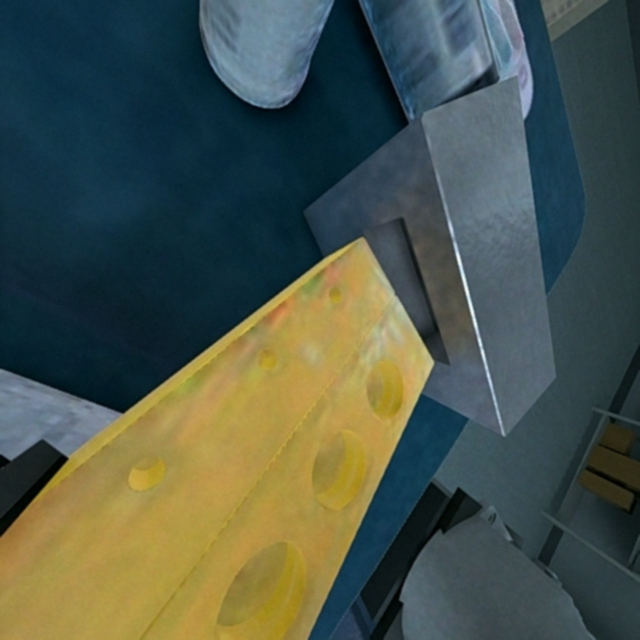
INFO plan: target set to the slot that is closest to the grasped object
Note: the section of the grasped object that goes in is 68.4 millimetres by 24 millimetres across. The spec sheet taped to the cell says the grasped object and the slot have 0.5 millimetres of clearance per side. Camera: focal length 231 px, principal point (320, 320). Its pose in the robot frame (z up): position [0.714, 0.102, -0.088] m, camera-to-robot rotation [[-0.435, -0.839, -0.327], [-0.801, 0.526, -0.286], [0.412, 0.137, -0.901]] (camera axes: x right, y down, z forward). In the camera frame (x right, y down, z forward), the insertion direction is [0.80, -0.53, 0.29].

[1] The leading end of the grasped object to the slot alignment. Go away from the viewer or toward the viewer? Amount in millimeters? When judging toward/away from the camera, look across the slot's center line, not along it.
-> 7 mm toward
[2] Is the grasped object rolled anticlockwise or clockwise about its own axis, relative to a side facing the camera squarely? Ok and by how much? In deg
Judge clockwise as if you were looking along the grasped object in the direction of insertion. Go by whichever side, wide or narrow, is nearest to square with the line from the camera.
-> 32° clockwise
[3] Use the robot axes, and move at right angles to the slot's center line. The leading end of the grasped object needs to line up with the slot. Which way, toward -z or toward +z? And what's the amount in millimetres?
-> 8 mm +z
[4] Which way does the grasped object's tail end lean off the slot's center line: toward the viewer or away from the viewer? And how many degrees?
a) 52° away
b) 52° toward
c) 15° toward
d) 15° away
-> c
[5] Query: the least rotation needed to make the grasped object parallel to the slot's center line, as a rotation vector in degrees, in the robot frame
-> [-19, 0, -4]
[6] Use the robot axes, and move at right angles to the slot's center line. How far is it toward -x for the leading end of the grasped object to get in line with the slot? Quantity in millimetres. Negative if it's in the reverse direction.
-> -1
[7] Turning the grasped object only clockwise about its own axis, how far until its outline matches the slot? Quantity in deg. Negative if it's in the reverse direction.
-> 6
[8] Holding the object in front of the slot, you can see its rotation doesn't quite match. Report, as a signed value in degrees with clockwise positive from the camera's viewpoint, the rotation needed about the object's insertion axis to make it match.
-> +6 degrees
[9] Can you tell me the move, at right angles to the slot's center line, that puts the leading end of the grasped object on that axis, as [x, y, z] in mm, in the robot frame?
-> [1.0, 0.0, 7.9]
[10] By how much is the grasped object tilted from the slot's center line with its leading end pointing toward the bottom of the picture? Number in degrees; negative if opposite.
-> -13
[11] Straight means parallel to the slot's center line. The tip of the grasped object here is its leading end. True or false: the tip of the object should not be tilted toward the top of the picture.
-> True
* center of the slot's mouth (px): (406, 298)
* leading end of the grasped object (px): (380, 309)
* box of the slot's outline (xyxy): [362, 216, 450, 366]
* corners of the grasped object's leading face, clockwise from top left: (326, 256), (364, 235), (435, 362), (392, 361)
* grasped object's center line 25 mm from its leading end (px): (354, 344)
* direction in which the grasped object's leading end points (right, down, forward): [0.59, -0.60, 0.54]
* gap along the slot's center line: 10 mm
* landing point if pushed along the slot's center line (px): (395, 299)
